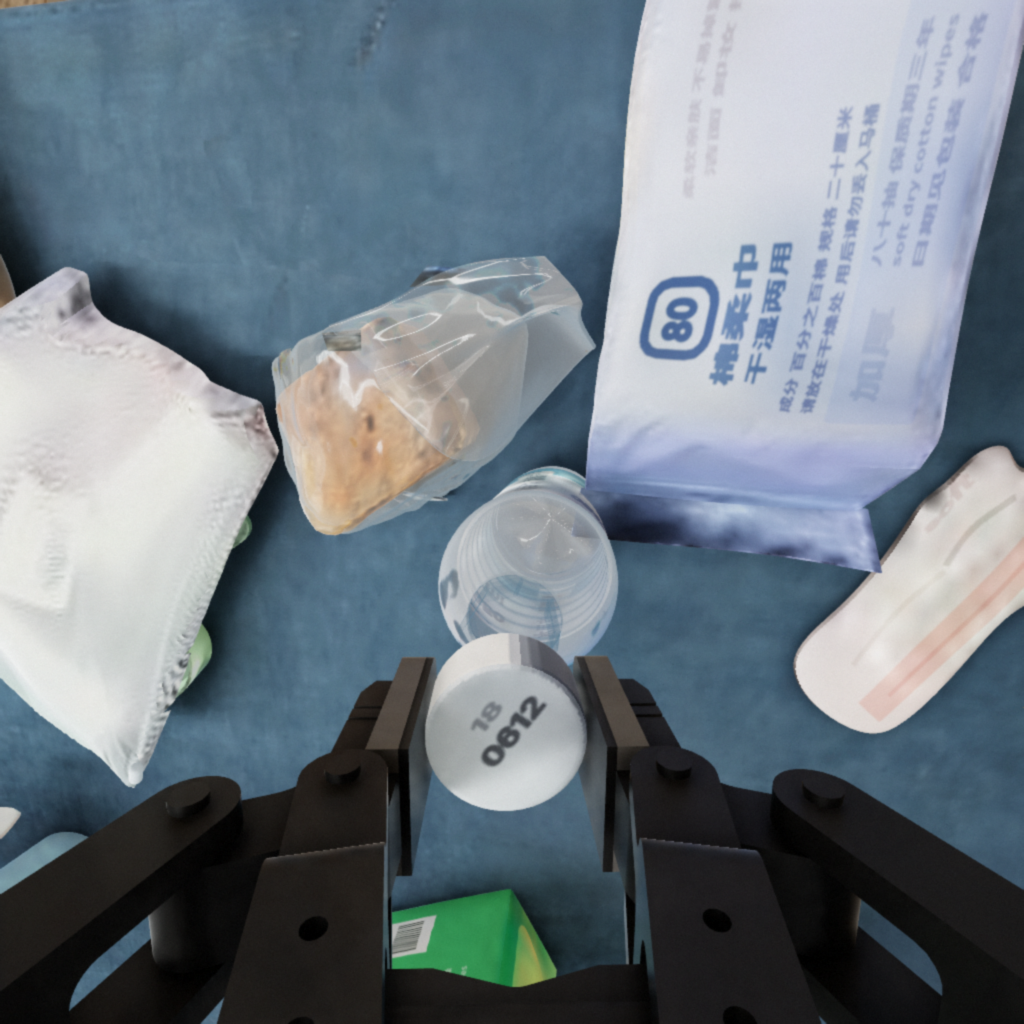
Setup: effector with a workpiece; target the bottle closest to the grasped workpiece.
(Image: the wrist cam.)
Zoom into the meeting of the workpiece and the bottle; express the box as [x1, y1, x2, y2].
[310, 510, 630, 830]
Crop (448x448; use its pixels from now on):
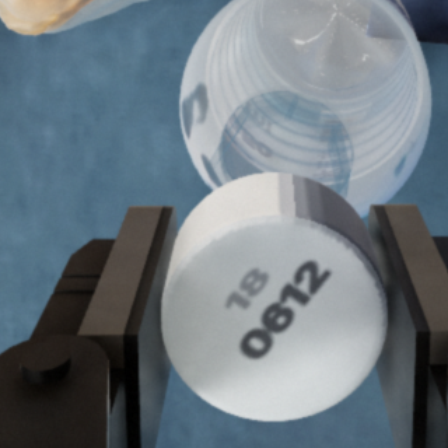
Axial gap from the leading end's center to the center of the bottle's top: 0.0214 m
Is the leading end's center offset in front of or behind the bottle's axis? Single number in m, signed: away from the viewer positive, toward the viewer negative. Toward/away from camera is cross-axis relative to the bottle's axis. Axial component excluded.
0.0028
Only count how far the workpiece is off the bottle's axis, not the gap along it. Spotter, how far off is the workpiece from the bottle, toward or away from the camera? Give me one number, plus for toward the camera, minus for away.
-2.8 mm
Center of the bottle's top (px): (275, 182)
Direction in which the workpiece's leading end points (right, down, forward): [-0.02, -0.19, 0.98]
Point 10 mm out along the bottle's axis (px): (267, 206)
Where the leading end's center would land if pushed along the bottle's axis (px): (291, 203)
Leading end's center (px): (273, 263)
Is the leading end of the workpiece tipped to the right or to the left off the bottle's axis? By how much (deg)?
Left, 8.7°
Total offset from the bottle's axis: 0.0047 m
